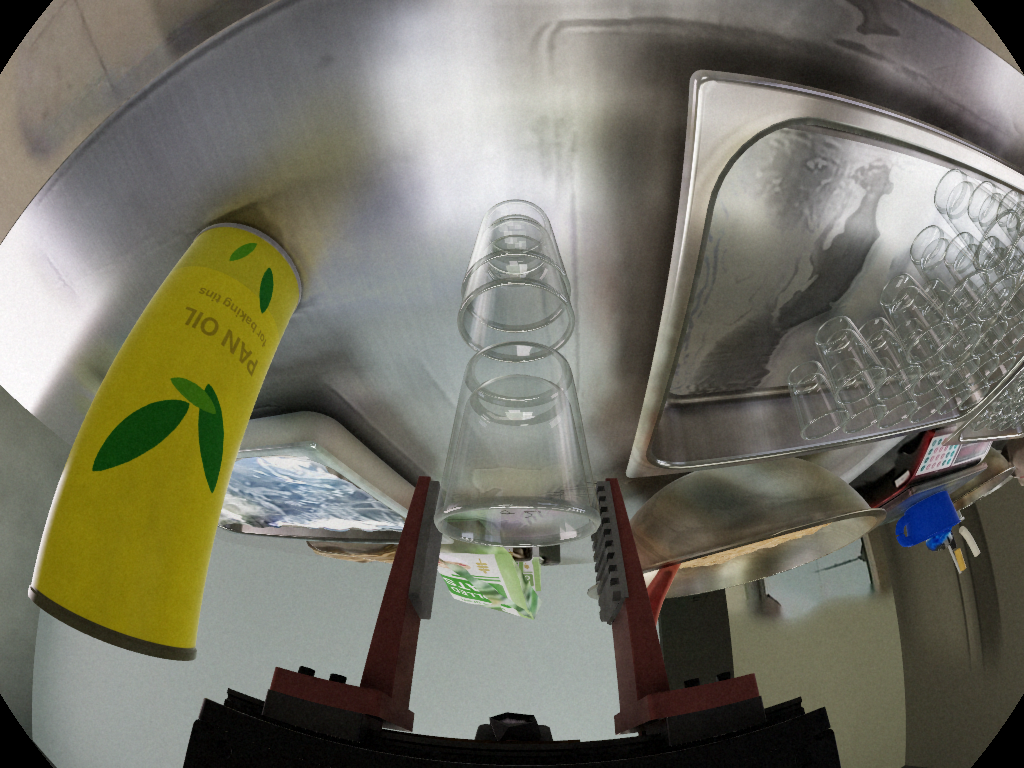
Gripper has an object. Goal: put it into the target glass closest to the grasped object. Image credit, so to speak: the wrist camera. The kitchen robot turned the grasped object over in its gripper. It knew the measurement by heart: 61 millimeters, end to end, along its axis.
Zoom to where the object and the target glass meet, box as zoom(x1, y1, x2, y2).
zoom(280, 110, 700, 530)
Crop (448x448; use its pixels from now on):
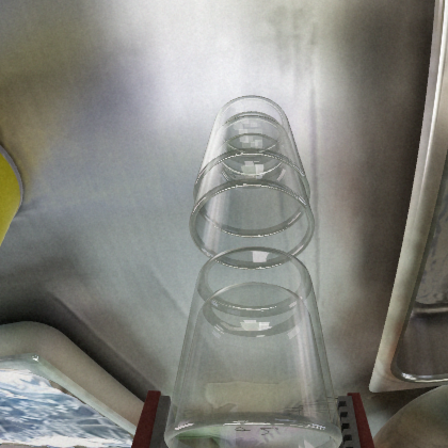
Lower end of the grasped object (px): [254, 280]
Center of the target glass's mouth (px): [251, 231]
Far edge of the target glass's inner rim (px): [252, 268]
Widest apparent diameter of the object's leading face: 112 px
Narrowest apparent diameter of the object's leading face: 67 px
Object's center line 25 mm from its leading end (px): [254, 342]
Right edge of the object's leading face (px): [310, 280]
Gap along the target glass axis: 3.07 cm
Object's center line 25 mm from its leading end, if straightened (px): [254, 342]
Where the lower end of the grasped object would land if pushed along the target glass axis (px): [253, 219]
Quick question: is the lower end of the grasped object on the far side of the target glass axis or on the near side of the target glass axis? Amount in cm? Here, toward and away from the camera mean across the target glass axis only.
0.69 cm to the near side
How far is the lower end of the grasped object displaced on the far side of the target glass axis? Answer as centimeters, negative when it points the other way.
-0.69
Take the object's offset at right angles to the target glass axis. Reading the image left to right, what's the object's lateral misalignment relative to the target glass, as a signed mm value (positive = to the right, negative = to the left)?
+0.8 mm
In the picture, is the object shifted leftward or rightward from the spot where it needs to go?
It's shifted rightward.
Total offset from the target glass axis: 0.70 cm
